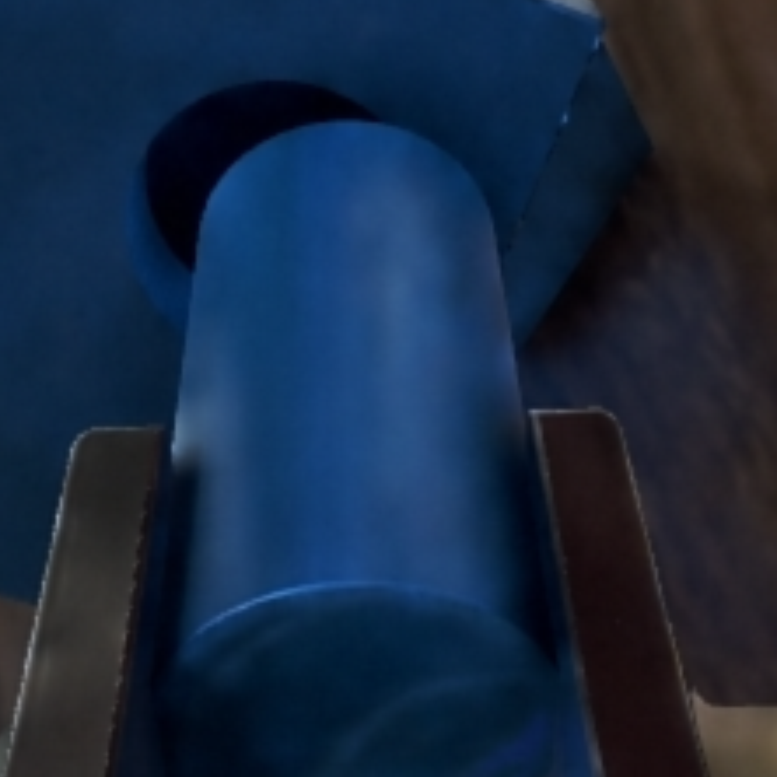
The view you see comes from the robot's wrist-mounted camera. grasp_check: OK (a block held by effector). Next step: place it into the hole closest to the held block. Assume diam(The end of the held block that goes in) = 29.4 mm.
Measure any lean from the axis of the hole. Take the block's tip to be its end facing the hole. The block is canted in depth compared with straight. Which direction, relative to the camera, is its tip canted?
Toward the camera
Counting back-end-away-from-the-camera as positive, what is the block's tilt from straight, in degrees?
14 degrees
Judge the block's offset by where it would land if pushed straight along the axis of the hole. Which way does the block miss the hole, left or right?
right
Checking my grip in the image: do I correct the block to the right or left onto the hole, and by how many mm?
Left, 7.0 mm
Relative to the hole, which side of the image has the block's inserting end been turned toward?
Left
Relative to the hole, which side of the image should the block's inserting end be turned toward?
Right
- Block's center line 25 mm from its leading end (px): [350, 408]
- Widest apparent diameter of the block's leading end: 295 px
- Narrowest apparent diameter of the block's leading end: 244 px
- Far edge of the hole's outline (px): [272, 367]
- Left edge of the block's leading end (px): [198, 240]
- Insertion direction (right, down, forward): [-0.05, -0.40, 0.91]
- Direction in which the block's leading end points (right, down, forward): [-0.06, -0.61, 0.79]
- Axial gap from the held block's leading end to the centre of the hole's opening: 4.1 mm
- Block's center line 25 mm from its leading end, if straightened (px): [347, 350]
